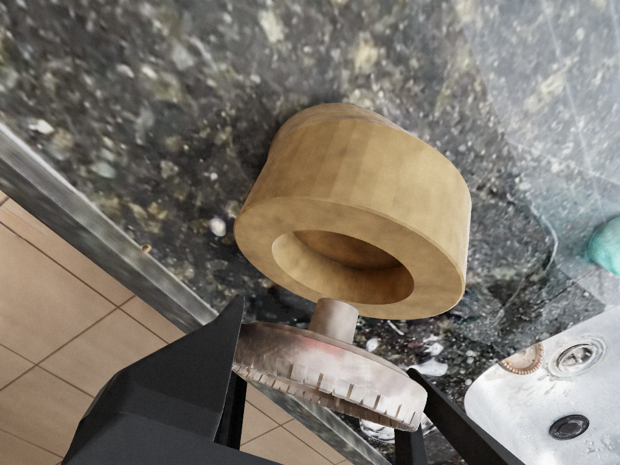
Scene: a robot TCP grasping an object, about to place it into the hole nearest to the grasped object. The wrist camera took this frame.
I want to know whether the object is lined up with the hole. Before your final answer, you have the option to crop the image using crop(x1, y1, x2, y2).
crop(220, 90, 570, 440)
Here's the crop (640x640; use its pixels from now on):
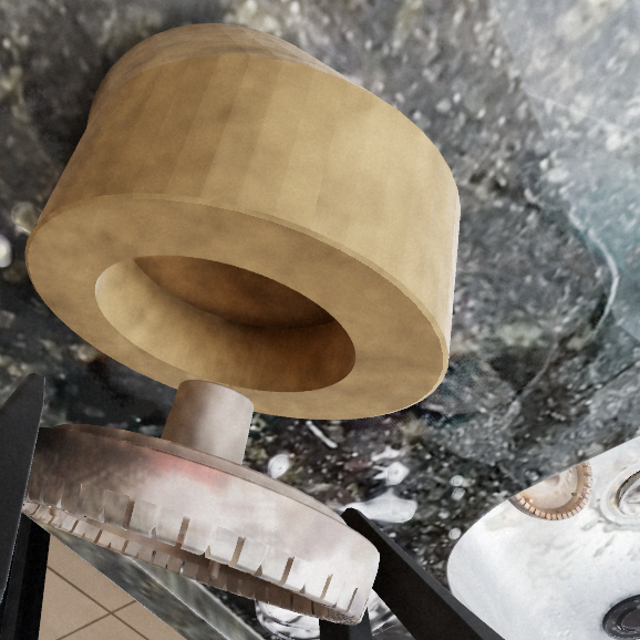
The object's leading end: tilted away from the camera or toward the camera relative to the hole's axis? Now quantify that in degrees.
toward, 1 degree
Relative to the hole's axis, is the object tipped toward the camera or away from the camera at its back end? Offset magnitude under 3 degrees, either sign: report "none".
none
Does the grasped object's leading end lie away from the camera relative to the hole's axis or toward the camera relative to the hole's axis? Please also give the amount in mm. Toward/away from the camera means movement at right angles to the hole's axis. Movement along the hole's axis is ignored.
toward, 9.0 mm
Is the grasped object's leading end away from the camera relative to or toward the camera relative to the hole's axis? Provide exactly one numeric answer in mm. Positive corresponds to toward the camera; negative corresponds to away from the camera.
+9.0
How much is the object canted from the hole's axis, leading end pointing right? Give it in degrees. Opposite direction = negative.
0
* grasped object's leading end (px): [216, 395]
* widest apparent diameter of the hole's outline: 270 px
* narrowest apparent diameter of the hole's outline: 116 px
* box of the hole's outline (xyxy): [94, 255, 355, 392]
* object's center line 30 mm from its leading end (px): [181, 521]
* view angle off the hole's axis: 65 degrees
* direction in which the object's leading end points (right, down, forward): [0.30, -0.82, 0.48]
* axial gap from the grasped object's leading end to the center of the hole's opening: 20.6 mm
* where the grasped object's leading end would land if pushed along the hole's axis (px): [237, 323]
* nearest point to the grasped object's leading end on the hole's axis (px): [198, 402]
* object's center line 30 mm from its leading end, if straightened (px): [180, 520]
